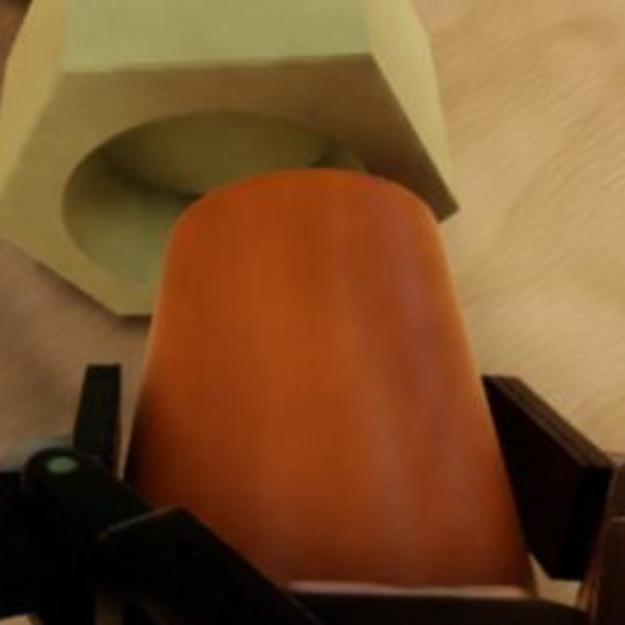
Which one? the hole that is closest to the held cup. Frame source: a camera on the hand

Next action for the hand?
Tilt the held cup's back end 5 degrees closer to the camera, pivoting on its leading end. Move the held cup 18.2 mm left. Then slide it straight in.
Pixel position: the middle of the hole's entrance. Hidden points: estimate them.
(214, 218)
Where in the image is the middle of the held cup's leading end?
(298, 232)
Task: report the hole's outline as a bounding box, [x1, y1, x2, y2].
[61, 110, 373, 294]
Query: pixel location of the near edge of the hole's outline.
(201, 111)
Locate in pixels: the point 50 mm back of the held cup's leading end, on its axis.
(305, 460)
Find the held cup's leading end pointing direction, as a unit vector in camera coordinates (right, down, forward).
[0.05, -0.93, 0.37]
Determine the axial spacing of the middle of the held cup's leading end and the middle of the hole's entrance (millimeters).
5.6 mm
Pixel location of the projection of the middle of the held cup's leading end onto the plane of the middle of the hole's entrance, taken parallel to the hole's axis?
(296, 211)
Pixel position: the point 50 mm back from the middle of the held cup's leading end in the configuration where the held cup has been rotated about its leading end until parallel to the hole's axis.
(313, 453)
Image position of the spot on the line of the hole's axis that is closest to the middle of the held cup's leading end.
(214, 239)
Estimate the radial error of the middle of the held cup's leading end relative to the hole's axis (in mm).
18.2 mm
